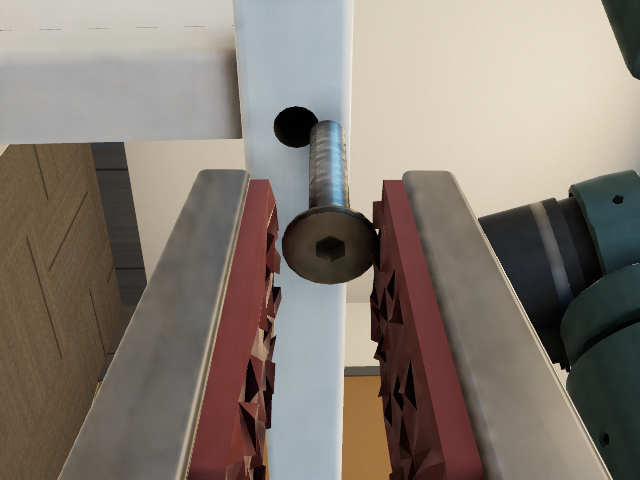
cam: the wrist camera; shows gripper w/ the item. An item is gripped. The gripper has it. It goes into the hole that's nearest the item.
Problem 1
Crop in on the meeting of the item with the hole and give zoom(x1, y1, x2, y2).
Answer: zoom(240, 80, 460, 300)
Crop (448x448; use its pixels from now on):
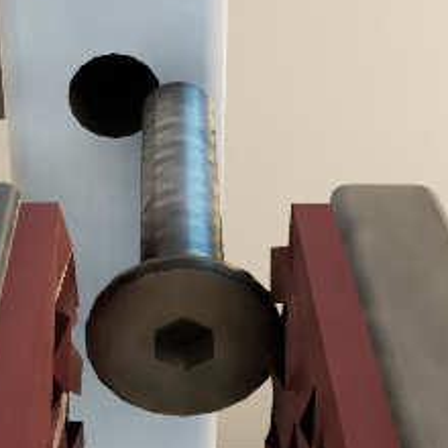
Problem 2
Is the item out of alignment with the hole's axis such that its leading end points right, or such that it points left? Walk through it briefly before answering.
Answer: Leading end at (177, 109)
20 mm back along its center line: (182, 280)
If it were straight, that would be at (192, 280)
The difference has a component of 10.0 px left
At about 18.09 px/mm, that's 10.0 / 18.09 = 0.6 mm
Its rear end leans asin(0.6 / 20) = 2° that way, so its leading end points right
Answer: Right
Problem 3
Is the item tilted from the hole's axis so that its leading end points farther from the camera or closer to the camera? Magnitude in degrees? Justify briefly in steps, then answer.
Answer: If it were straight, the item would be seen about 28° from end-on
It's seen about 28° from end-on
Its rear end leans 28 - 28 = 0°
Answer: 0°
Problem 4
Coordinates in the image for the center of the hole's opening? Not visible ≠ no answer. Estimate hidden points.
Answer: (114, 96)
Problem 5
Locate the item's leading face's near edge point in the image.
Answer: (176, 77)
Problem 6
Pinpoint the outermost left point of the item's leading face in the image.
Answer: (141, 110)
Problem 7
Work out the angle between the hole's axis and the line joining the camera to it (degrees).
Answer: 27°
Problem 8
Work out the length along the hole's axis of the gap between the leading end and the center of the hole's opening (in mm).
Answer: 2.6 mm
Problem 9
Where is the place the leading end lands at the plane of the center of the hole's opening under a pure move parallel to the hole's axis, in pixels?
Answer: (176, 91)
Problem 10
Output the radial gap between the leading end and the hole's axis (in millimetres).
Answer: 4.2 mm
